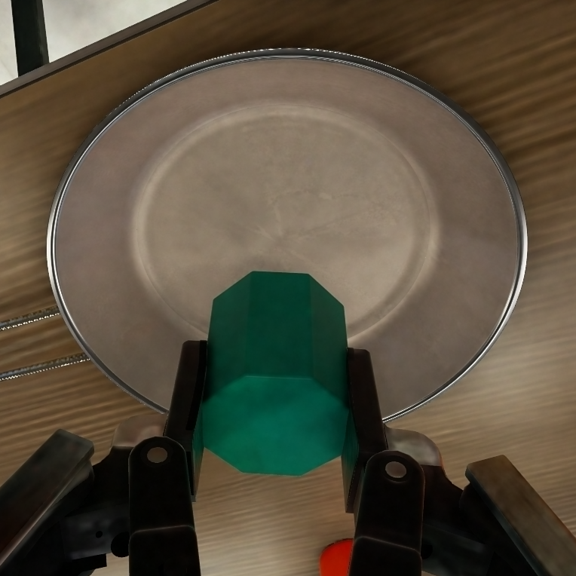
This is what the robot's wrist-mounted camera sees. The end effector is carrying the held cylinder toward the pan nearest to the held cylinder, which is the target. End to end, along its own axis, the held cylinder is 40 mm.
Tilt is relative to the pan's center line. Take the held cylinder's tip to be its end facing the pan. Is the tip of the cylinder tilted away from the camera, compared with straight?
No
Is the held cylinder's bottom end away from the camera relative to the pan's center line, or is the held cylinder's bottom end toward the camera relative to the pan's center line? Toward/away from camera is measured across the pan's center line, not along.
Away
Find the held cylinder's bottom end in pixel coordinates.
(276,321)
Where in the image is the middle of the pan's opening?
(282,284)
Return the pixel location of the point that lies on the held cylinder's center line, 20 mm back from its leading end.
(275,371)
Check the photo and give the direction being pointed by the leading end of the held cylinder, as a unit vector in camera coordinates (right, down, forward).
[0.06, -0.63, 0.78]
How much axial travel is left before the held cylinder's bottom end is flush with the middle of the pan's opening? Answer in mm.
6 mm
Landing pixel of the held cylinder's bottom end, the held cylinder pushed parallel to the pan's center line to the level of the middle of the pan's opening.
(276,308)
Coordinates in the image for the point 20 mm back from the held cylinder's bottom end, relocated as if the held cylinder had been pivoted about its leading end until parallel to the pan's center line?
(276,369)
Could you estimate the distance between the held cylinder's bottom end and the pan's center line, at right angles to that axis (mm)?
9
